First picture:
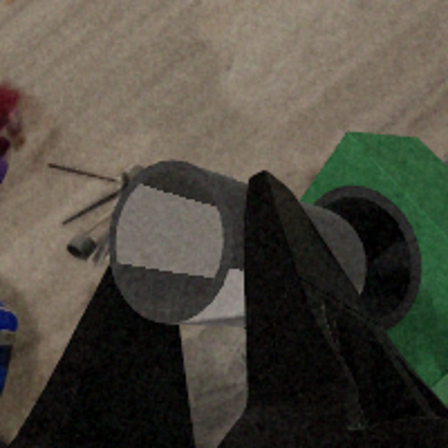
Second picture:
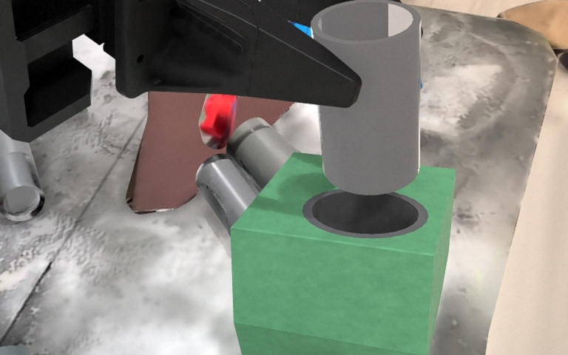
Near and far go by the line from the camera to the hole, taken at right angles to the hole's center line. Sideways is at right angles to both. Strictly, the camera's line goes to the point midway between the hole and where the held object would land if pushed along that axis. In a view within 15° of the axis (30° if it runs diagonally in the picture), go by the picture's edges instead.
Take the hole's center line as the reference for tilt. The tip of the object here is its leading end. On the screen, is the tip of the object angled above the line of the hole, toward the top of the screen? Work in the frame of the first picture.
No
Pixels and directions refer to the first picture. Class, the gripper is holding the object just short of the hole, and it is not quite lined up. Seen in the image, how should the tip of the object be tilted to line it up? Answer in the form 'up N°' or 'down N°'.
up 8°
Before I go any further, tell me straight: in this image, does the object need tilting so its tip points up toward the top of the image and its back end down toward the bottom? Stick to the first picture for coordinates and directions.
Yes
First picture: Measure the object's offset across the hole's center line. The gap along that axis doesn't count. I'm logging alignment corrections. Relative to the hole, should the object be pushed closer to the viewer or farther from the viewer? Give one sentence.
It should be pushed closer to the viewer.
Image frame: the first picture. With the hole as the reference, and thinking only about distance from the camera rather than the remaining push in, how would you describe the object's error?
Further from the camera than the target
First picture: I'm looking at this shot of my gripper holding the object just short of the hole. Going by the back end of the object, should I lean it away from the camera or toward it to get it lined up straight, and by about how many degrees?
Away from the camera, 13°
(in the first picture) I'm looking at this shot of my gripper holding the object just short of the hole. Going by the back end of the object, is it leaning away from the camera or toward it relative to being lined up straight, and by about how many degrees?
Toward the camera, 13°
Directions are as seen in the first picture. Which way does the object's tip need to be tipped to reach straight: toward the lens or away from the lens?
Toward the lens, by 13°.
